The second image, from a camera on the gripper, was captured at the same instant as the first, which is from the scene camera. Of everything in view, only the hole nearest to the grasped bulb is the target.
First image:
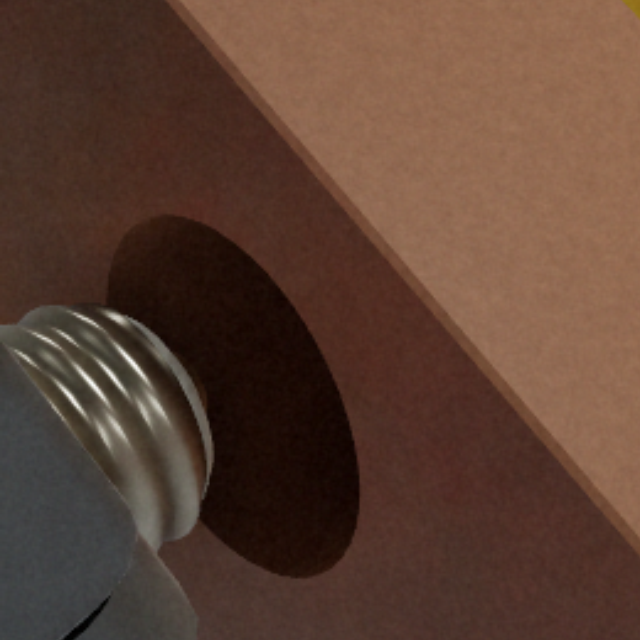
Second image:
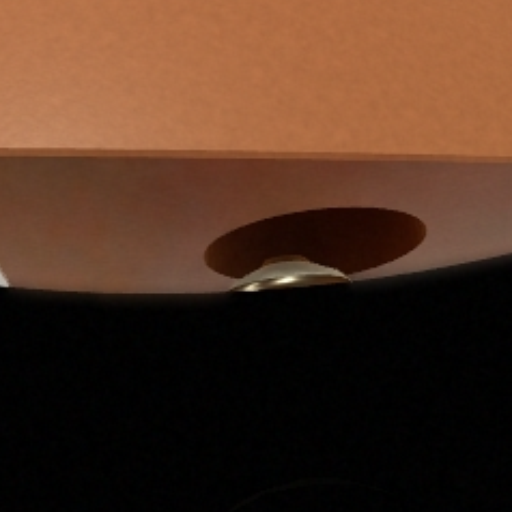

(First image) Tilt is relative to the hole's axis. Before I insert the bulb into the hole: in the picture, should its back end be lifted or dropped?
Lifted
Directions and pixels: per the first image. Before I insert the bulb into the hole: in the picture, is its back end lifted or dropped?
Dropped
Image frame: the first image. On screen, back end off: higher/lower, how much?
Lower, 2°
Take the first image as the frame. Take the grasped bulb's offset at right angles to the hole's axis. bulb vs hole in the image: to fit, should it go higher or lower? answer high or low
low
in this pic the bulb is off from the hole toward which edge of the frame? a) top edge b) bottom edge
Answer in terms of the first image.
a
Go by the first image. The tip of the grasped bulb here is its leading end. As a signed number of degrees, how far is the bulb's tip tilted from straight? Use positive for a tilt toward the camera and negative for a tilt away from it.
+2°
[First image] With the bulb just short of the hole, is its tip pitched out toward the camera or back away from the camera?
Out toward the camera
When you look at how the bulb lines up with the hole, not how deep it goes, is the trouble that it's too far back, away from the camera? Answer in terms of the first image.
Yes
